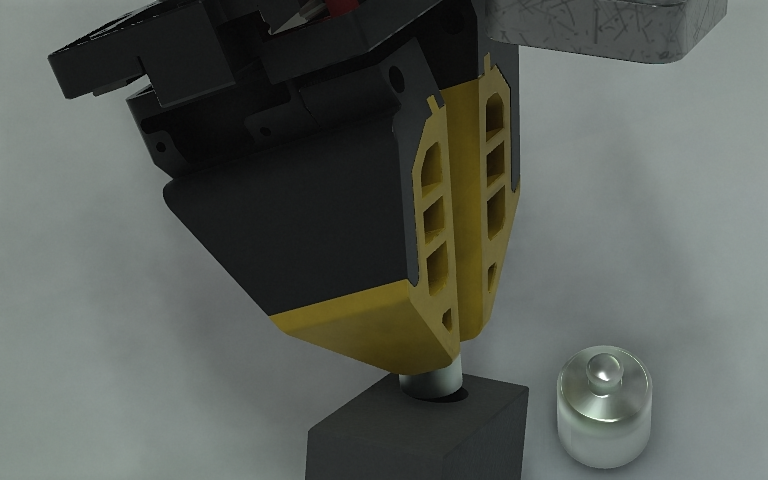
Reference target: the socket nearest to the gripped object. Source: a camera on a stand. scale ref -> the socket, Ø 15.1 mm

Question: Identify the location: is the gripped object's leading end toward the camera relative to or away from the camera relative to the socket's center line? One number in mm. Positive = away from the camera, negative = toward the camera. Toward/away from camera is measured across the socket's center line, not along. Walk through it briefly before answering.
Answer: Leading end at (431, 386), socket at (436, 391)
Gap along the axis ≈ 2.0 mm
Pushed straight in, it lands at (430, 394)
Its miss has a component of 3.8 px toward the camera
Scale that way ≈ 1.43 px/mm
Offset = 3.8 / 1.43 = 2.7 mm
Final answer: -2.7
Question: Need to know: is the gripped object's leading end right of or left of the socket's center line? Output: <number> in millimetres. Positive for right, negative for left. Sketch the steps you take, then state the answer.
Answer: Leading end at (431, 386), socket at (436, 391)
Gap along the axis ≈ 2.0 mm
Pushed straight in, it lands at (430, 394)
Its miss has a component of 4.8 px left
Scale that way ≈ 4.34 px/mm
Offset = 4.8 / 4.34 = 1.1 mm
Final answer: -1.1
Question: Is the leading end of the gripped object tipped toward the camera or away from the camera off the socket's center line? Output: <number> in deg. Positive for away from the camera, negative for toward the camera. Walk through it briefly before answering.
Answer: Leading end at (431, 386)
10 mm back along its center line: (428, 346)
If it were straight, that would be at (434, 345)
The difference has a component of 1.2 px toward the camera
At about 1.36 px/mm, that's 1.2 / 1.36 = 0.9 mm
Its rear end leans asin(0.9 / 10) = 5° that way, so its leading end points away from the camera
Final answer: 5
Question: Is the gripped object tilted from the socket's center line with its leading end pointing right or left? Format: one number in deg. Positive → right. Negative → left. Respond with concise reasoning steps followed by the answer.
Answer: Leading end at (431, 386)
10 mm back along its center line: (428, 346)
If it were straight, that would be at (434, 345)
The difference has a component of 6.8 px left
At about 4.38 px/mm, that's 6.8 / 4.38 = 1.6 mm
Its rear end leans asin(1.6 / 10) = 9° that way, so its leading end points right
Final answer: 9
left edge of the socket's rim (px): (403, 388)
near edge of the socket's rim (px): (435, 402)
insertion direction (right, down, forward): [-0.07, 0.96, 0.26]
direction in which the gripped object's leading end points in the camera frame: [0.09, 0.94, 0.34]
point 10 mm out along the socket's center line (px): (439, 350)
